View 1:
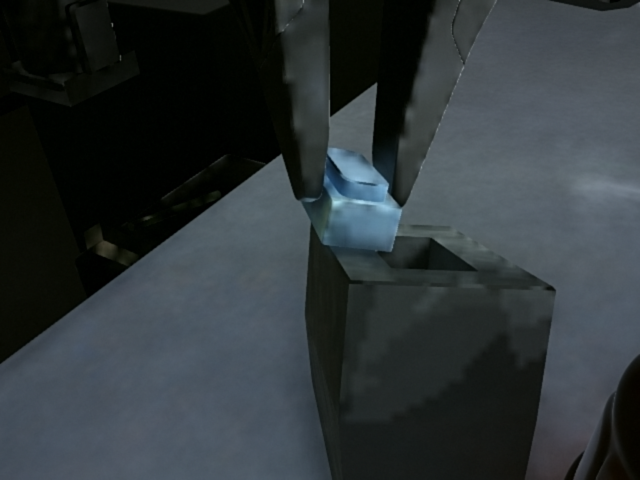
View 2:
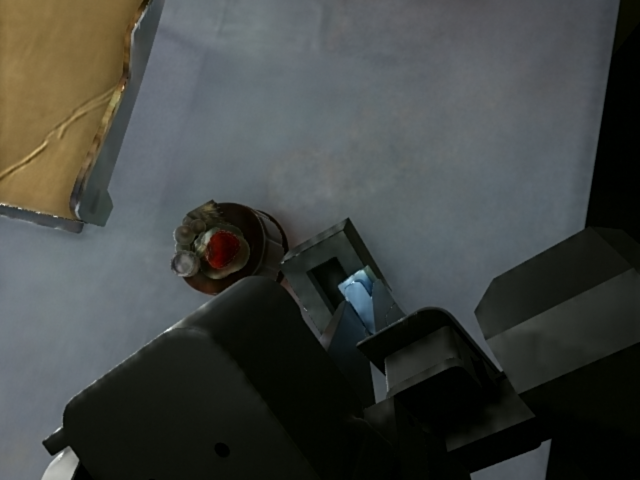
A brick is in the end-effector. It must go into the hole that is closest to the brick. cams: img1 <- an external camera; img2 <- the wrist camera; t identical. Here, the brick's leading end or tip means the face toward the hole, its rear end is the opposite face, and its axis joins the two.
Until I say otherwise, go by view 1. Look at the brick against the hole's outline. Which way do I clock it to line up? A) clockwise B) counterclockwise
A

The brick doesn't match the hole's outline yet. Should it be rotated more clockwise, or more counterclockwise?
It should be rotated more clockwise.

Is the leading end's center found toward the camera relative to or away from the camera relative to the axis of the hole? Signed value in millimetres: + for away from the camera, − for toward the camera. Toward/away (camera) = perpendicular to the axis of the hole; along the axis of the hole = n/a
+6.9

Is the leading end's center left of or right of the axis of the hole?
left

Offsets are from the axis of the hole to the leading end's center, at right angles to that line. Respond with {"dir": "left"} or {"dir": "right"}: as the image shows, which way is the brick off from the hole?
{"dir": "left"}

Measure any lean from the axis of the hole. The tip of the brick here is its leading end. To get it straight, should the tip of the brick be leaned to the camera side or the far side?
Lean it 9° to the camera side.

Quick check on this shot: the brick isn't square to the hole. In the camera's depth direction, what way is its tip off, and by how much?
Away from the camera, 9°

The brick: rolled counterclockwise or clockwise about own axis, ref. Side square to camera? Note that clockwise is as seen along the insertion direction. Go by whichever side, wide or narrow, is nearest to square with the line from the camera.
counterclockwise
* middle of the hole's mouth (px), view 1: (413, 250)
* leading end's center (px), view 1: (340, 221)
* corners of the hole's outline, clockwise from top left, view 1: (359, 234), (430, 237), (479, 271), (391, 268)
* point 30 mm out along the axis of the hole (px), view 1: (427, 116)
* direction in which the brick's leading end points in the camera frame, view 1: [-0.20, 0.91, 0.37]
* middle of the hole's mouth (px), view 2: (337, 291)
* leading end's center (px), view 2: (373, 299)
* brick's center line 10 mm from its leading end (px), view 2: (368, 305)
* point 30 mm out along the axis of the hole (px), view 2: (328, 317)
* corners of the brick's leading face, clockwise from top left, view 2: (343, 280), (368, 264), (404, 318), (377, 333)
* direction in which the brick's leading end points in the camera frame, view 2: [0.35, -0.15, 0.92]
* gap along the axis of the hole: 4.2 mm
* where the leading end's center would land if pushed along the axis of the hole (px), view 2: (373, 296)
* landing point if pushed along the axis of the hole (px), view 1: (339, 238)

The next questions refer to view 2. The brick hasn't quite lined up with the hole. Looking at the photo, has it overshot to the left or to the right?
It has overshot to the right.

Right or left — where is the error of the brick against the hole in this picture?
Right
